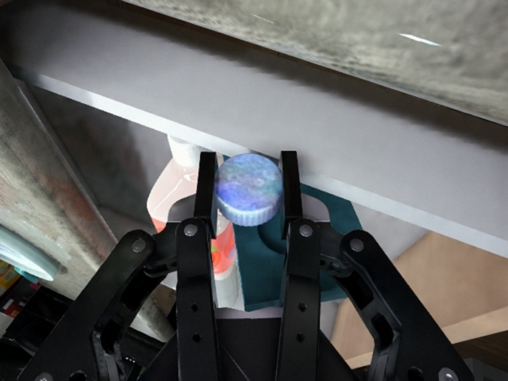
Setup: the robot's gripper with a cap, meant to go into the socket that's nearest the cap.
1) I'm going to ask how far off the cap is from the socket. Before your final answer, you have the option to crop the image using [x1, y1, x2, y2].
[160, 100, 390, 330]
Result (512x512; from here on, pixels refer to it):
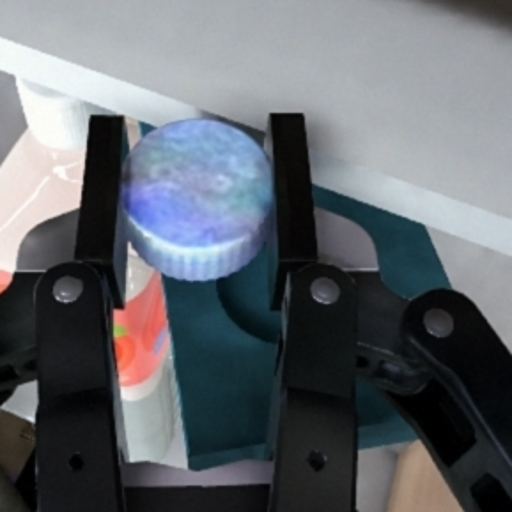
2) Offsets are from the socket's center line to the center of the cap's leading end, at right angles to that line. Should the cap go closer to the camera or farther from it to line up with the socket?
Closer
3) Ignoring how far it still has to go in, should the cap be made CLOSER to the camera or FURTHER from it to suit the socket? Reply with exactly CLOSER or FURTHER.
CLOSER
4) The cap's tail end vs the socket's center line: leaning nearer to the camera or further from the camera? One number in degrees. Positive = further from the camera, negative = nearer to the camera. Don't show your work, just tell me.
-7
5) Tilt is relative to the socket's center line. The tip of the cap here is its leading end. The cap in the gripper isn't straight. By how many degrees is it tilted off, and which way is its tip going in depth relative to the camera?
7°, tip away from the camera
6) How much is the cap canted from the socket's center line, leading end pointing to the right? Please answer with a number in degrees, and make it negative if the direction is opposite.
-2
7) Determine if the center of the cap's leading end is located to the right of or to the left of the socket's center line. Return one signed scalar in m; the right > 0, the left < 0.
-0.0214
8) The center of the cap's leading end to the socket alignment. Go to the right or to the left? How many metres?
0.0214 m right
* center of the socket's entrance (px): (285, 280)
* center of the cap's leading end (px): (197, 213)
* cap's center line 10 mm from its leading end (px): (197, 190)
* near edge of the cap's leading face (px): (190, 282)
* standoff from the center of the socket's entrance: 0.0239 m
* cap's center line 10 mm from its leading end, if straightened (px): (196, 186)
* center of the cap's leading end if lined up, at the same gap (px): (294, 225)
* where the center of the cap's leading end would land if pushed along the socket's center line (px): (199, 269)
